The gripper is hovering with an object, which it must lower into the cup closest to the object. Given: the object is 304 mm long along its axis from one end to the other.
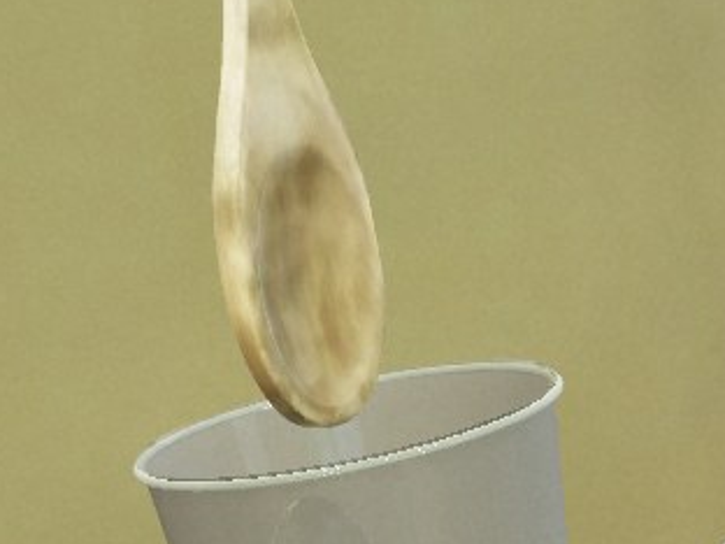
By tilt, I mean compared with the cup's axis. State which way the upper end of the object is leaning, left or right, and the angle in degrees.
Right, 3 degrees
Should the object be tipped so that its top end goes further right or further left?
left
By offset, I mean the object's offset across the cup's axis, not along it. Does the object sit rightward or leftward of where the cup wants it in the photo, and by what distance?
Leftward, 3.7 mm
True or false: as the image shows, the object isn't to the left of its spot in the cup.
False
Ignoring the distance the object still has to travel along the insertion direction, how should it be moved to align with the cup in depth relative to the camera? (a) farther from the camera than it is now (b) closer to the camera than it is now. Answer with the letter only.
a
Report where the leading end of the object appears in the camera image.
(330, 425)
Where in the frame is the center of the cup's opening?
(346, 418)
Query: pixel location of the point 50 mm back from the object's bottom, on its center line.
(297, 203)
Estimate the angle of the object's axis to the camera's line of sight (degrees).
80°
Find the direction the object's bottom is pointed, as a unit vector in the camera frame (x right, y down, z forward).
[0.14, 0.97, 0.19]
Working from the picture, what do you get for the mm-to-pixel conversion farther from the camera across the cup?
0.8
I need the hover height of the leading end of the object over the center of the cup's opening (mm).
1.1 mm
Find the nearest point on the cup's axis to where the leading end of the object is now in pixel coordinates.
(345, 413)
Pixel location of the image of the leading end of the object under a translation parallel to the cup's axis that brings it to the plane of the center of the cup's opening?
(331, 430)
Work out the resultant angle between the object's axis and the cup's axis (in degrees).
4°
